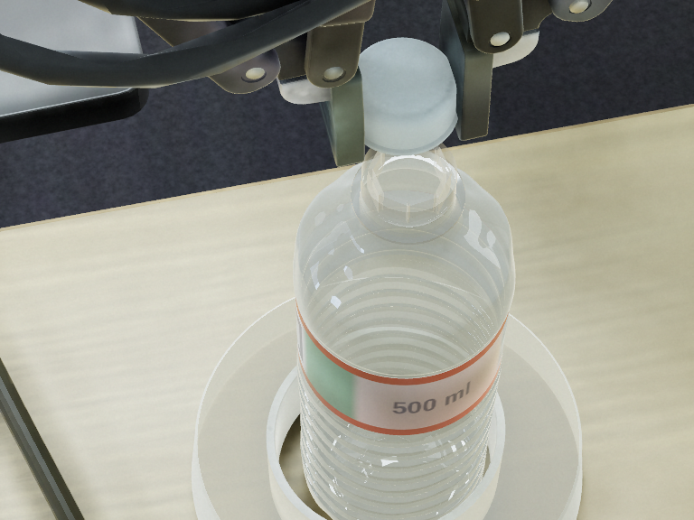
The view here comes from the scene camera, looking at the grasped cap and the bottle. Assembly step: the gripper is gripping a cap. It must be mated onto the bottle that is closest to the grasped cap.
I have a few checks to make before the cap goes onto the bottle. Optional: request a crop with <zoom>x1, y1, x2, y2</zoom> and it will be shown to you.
<zoom>300, 20, 510, 230</zoom>
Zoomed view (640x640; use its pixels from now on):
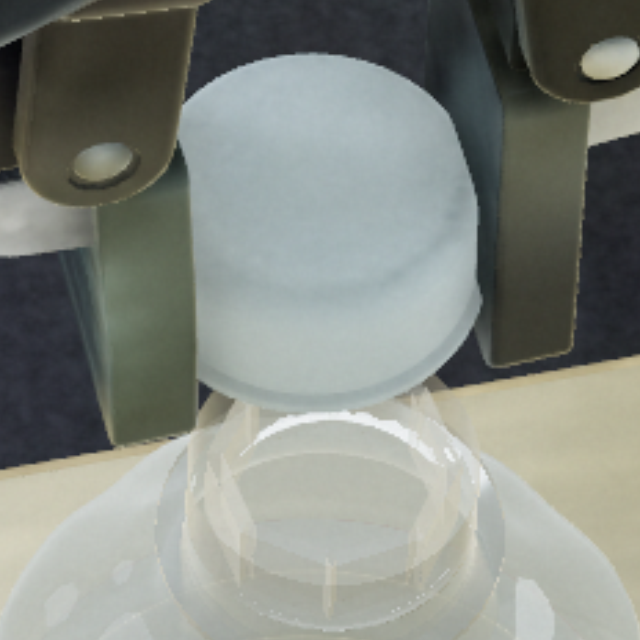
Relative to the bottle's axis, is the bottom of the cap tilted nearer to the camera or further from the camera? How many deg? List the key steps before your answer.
Bottom at [310, 265]
10 mm back along its center line: [312, 197]
If it were straight, that would be at [313, 193]
The difference has a component of 3.3 px nearer to the camera
At about 10.1 px/mm, that's 3.3 / 10.1 = 0.3 mm
Its upper end leans asin(0.3 / 10) = 2° that way, so its bottom points further from the camera
Answer: 2° further
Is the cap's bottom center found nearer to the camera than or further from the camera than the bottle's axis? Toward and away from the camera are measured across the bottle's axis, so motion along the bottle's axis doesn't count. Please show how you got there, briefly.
Bottom at [310, 265], bottle at [334, 459]
Gap along the axis ≈ 26.4 mm
Pushed straight on, it lands at [301, 444]
Its miss has a component of 13.5 px further from the camera
Scale that way ≈ 9.72 px/mm
Offset = 13.5 / 9.72 = 1.4 mm
Answer: Further
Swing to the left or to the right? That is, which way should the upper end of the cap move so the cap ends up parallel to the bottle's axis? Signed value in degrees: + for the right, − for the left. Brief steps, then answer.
Bottom at [310, 265]
10 mm back along its center line: [312, 197]
If it were straight, that would be at [313, 193]
The difference has a component of 1.1 px to the left
At about 12.49 px/mm, that's 1.1 / 12.49 = 0.1 mm
Its upper end leans asin(0.1 / 10) = 1° that way, so its bottom points to the right
Answer: 1
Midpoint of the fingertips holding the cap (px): [308, 305]
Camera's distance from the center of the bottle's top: 47.9 cm
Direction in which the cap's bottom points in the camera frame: [0.01, 0.48, 0.88]
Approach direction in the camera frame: [0.00, 0.51, 0.86]
